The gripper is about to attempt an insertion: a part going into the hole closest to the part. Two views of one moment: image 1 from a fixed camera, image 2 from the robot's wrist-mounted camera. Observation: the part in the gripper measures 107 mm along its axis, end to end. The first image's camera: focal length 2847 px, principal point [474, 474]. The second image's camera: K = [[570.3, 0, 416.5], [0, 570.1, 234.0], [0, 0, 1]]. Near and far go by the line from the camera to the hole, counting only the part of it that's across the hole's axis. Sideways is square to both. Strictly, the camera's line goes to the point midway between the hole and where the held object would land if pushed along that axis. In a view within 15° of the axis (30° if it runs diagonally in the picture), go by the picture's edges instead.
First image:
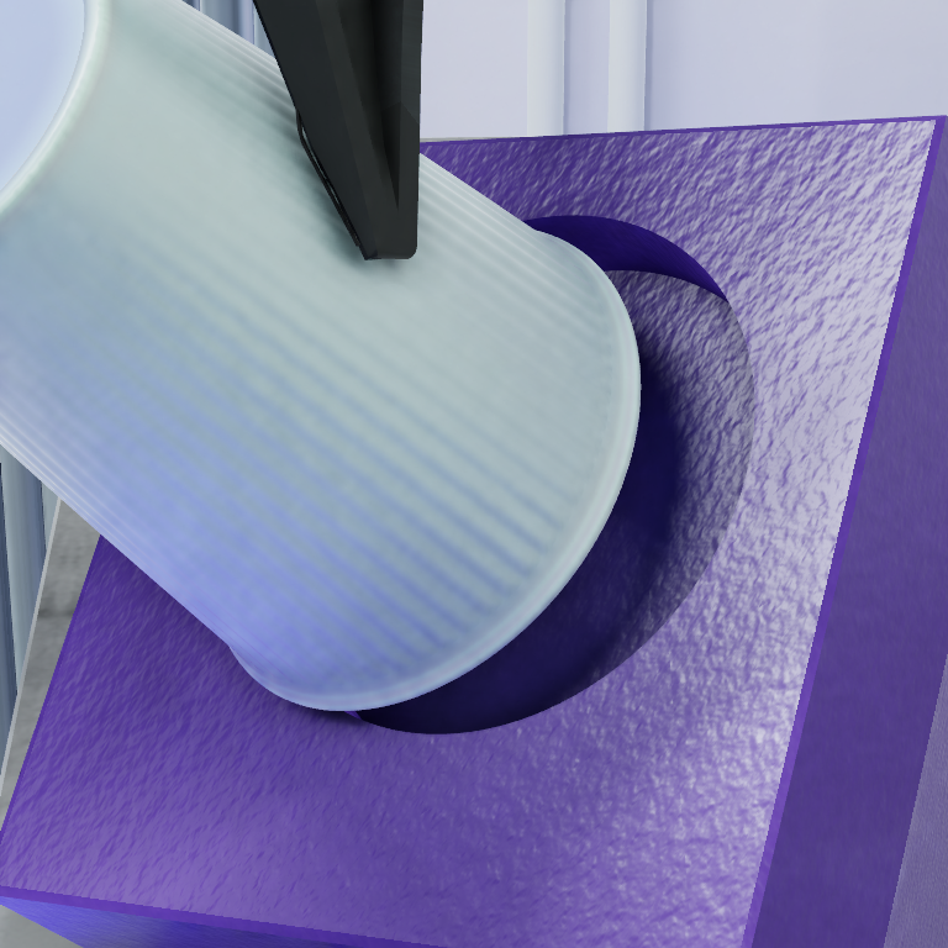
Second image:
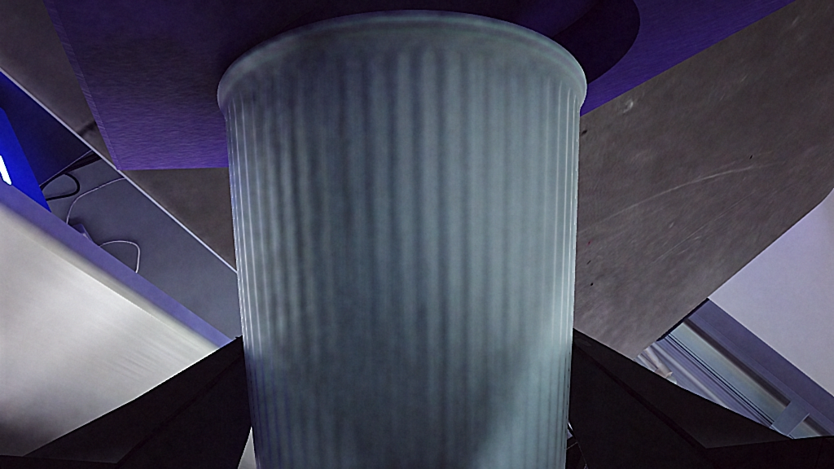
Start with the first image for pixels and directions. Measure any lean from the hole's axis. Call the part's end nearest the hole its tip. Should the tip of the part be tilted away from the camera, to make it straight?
Yes
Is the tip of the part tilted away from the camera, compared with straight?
No
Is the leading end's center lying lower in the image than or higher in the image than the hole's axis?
lower
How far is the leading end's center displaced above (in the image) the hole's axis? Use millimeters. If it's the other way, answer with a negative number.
-8
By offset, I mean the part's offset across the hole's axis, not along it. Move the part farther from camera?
No
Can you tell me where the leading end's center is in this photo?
[419, 466]
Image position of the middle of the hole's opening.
[494, 465]
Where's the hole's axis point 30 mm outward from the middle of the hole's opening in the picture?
[397, 376]
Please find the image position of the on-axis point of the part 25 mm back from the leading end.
[321, 390]
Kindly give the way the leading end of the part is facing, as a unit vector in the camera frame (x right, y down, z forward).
[0.58, 0.45, 0.68]
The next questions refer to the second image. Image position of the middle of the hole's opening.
[440, 76]
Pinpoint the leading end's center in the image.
[401, 106]
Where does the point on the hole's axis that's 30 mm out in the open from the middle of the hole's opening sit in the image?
[457, 200]
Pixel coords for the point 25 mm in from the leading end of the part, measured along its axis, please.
[404, 210]
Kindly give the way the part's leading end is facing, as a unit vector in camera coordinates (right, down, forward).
[-0.03, -0.98, 0.17]
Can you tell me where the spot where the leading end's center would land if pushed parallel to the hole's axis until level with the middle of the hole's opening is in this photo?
[398, 81]
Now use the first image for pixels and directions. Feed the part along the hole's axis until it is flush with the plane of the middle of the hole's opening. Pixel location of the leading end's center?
[439, 483]
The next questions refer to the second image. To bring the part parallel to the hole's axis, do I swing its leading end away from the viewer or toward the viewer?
toward
